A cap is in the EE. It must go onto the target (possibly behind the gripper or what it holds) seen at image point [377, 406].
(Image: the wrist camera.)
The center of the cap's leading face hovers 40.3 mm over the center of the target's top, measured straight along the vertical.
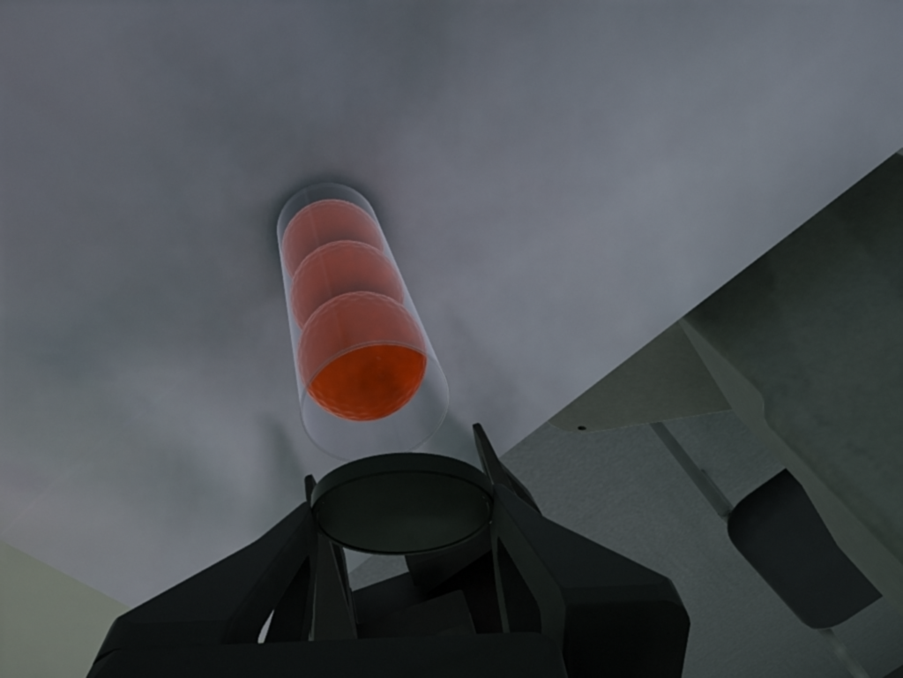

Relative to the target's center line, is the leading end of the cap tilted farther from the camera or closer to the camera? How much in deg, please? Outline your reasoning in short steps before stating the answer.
Leading end at (403, 499)
10 mm back along its center line: (404, 536)
If it were straight, that would be at (411, 528)
The difference has a component of 7.5 px farther from the camera
At about 2.76 px/mm, that's 7.5 / 2.76 = 2.7 mm
Its rear end leans asin(2.7 / 10) = 16° that way, so its leading end points closer to the camera
Answer: Closer, 16°

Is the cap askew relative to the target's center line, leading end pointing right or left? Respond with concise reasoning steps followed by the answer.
Leading end at (403, 499)
10 mm back along its center line: (404, 536)
If it were straight, that would be at (411, 528)
The difference has a component of 8.9 px left
At about 4.04 px/mm, that's 8.9 / 4.04 = 2.2 mm
Its rear end leans asin(2.2 / 10) = 13° that way, so its leading end points right
Answer: Right

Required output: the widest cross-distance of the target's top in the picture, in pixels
153 px

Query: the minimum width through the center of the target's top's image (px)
119 px

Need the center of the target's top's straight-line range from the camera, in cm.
22.4 cm

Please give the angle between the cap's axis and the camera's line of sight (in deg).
63°
